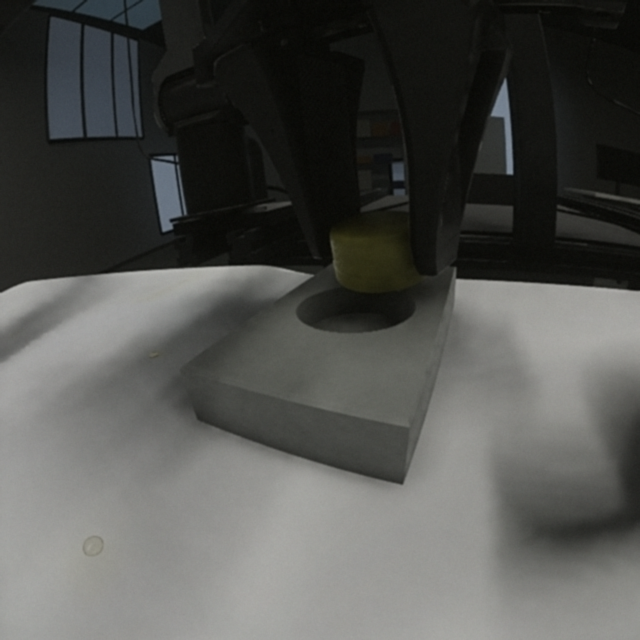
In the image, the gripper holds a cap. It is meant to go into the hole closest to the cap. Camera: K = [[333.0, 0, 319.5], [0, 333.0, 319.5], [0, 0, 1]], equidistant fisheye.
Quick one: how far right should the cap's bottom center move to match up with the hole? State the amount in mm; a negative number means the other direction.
-8.9
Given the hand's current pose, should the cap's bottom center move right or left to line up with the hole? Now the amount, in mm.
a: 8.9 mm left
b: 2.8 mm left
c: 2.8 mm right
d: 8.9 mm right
a
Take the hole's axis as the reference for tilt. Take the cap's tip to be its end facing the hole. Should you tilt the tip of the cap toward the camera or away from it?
toward
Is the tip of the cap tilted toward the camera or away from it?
away
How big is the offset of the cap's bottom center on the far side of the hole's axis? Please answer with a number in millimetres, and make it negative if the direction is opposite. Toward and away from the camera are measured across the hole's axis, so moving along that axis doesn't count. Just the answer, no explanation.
17.3
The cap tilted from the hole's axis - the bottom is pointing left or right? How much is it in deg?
5.2° right
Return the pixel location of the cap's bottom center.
[383, 270]
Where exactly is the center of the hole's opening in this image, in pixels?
[355, 305]
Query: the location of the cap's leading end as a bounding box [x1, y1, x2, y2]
[336, 252, 430, 293]
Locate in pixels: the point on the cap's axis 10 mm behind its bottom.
[379, 241]
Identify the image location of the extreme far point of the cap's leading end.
[380, 252]
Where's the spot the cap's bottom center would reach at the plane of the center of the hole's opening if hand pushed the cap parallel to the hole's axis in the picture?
[383, 285]
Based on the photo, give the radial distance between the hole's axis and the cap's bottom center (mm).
19.5
